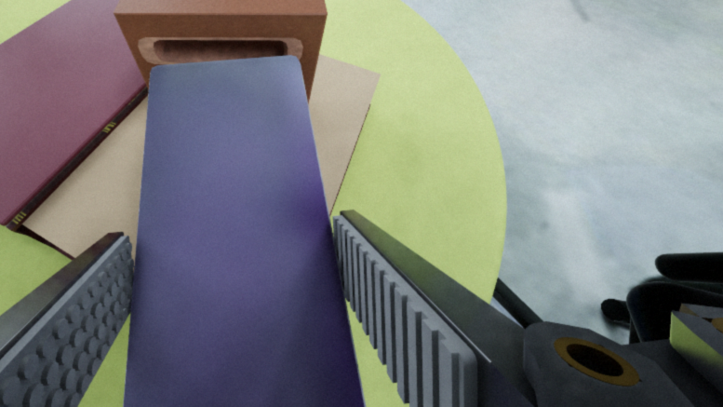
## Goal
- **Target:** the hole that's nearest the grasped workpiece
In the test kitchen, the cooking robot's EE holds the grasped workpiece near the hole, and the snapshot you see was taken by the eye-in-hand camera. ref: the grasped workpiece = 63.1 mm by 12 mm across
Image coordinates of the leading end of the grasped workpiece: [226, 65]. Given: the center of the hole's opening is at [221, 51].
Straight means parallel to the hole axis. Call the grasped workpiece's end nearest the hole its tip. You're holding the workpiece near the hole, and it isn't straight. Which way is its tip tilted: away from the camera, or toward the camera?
toward

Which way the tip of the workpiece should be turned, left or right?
It should be turned to the right.

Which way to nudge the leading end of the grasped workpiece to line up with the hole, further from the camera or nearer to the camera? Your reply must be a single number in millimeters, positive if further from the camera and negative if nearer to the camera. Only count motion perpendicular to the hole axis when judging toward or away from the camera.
7.0

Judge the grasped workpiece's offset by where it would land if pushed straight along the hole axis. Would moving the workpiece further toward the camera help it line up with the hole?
No

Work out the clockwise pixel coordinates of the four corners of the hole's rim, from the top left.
[150, 40], [288, 40], [286, 62], [158, 62]

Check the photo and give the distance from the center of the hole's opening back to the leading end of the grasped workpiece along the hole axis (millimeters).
16.7
